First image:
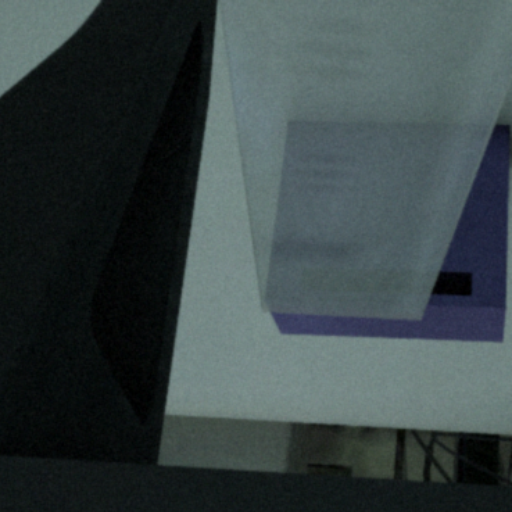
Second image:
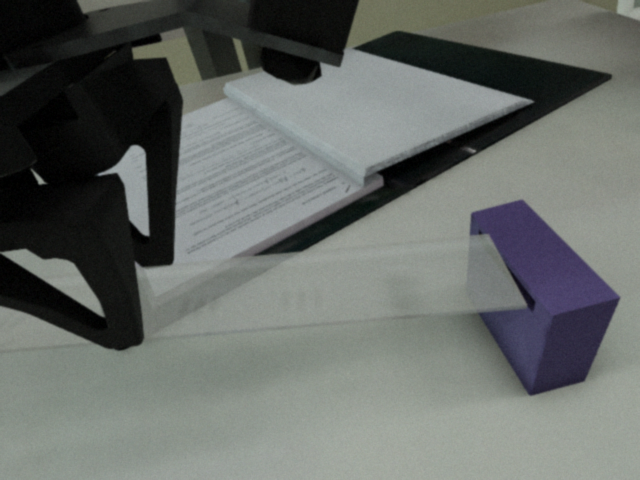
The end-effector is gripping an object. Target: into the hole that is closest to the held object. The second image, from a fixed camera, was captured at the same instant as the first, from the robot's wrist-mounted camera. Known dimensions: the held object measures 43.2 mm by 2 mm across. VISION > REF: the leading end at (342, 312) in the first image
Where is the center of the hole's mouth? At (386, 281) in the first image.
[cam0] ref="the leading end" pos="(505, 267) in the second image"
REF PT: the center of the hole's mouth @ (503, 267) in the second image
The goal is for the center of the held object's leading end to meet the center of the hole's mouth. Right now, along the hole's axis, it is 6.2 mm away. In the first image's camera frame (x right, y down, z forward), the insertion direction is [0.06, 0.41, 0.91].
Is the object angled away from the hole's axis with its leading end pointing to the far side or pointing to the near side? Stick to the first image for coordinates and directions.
far side
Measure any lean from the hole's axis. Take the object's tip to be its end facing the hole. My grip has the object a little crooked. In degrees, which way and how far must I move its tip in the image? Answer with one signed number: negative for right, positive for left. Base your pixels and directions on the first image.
-8°
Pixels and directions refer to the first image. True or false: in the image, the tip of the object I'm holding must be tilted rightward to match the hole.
True
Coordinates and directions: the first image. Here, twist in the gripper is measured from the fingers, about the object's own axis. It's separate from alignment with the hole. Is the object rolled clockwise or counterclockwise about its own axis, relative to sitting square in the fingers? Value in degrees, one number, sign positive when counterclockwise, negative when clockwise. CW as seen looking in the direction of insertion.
+1
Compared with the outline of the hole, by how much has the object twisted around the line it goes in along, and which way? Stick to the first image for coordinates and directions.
Anticlockwise, 2°.
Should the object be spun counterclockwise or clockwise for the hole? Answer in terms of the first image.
Clockwise
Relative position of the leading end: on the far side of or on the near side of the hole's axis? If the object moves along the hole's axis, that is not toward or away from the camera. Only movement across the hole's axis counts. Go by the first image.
near side
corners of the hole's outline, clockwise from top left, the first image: (303, 267), (472, 272), (471, 295), (300, 289)
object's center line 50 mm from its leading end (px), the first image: (350, 245)
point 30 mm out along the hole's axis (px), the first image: (377, 233)
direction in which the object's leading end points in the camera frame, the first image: [-0.10, 0.33, 0.94]
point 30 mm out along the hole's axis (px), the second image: (439, 284)
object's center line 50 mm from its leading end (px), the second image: (383, 278)
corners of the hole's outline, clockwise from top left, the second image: (479, 229), (535, 302), (533, 313), (478, 240)
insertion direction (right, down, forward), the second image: [0.97, -0.25, 0.02]
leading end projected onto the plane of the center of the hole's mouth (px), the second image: (520, 263)
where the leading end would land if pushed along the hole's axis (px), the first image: (344, 321)
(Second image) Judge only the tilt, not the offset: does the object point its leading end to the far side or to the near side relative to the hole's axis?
near side
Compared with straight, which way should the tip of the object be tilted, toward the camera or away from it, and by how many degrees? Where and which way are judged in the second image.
Away from the camera, 3°
